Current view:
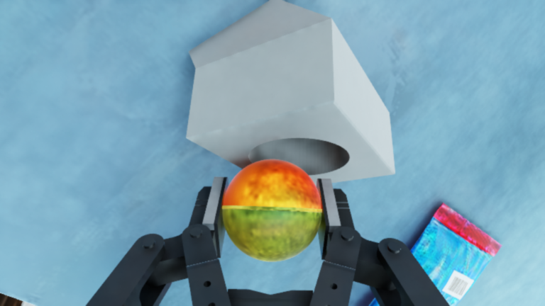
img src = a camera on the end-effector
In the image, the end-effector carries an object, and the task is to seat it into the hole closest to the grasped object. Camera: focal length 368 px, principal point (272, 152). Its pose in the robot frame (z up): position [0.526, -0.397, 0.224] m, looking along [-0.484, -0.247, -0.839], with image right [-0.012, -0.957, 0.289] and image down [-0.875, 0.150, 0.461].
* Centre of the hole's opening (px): (298, 159)
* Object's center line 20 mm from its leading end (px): (272, 199)
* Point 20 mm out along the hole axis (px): (298, 197)
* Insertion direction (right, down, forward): [0.04, -0.92, 0.39]
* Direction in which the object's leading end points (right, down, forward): [0.04, -0.99, 0.16]
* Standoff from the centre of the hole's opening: 1.9 mm
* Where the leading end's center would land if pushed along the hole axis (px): (274, 156)
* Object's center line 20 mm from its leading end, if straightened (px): (272, 198)
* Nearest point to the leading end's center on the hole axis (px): (298, 162)
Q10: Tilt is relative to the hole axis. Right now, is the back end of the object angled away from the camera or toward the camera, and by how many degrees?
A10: Away from the camera, 13 degrees
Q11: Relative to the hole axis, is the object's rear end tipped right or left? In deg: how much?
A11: 0°
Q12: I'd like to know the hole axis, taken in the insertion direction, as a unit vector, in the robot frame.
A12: [0.62, -0.27, -0.74]
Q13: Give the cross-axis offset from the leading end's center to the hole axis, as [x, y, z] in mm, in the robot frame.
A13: [-2.5, -12.4, 2.4]
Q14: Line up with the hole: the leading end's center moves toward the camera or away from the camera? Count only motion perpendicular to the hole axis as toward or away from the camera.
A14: Away
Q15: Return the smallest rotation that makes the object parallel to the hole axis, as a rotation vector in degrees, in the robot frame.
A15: [0, 13, -4]
